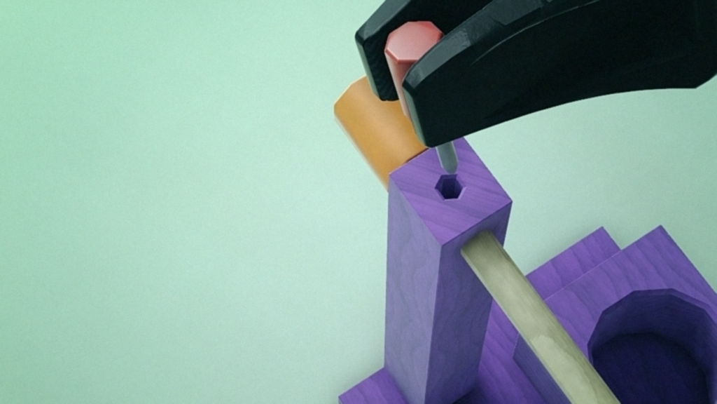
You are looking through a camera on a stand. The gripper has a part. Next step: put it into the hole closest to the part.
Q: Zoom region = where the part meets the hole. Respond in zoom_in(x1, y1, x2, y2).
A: zoom_in(370, 120, 470, 220)
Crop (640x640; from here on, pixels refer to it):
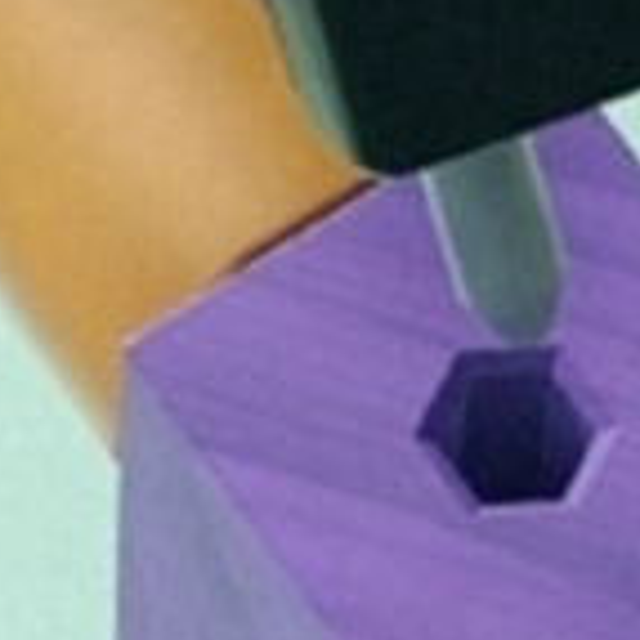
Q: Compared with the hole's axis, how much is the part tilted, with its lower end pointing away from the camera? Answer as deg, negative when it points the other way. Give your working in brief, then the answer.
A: Lower end at [527, 329]
10 mm back along its center line: [479, 167]
If it were straight, that would be at [539, 221]
The difference has a component of 54.2 px away from the camera
At about 23.85 px/mm, that's 54.2 / 23.85 = 2.3 mm
Its back end leans asin(2.3 / 10) = 13° that way, so its lower end points towards the camera
Answer: -13
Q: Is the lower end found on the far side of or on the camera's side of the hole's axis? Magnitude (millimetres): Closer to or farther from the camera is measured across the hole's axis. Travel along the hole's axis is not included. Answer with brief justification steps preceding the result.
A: Lower end at [527, 329], hole at [516, 432]
Gap along the axis ≈ 9.5 mm
Pushed straight in, it lands at [516, 427]
Its miss has a component of 4.4 px away from the camera
Scale that way ≈ 23.08 px/mm
Offset = 4.4 / 23.08 = 0.2 mm
Answer: 0.2 mm to the far side
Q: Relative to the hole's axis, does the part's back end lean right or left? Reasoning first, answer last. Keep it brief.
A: Lower end at [527, 329]
10 mm back along its center line: [479, 167]
If it were straight, that would be at [539, 221]
The difference has a component of 66.1 px left
At about 26.35 px/mm, that's 66.1 / 26.35 = 2.5 mm
Its back end leans asin(2.5 / 10) = 14° that way, so its lower end points right
Answer: Left
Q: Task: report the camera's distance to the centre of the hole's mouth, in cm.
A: 41.3 cm
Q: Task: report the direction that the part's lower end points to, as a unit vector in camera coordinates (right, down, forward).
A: [0.23, 0.60, 0.76]
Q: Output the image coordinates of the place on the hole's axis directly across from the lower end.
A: [527, 334]
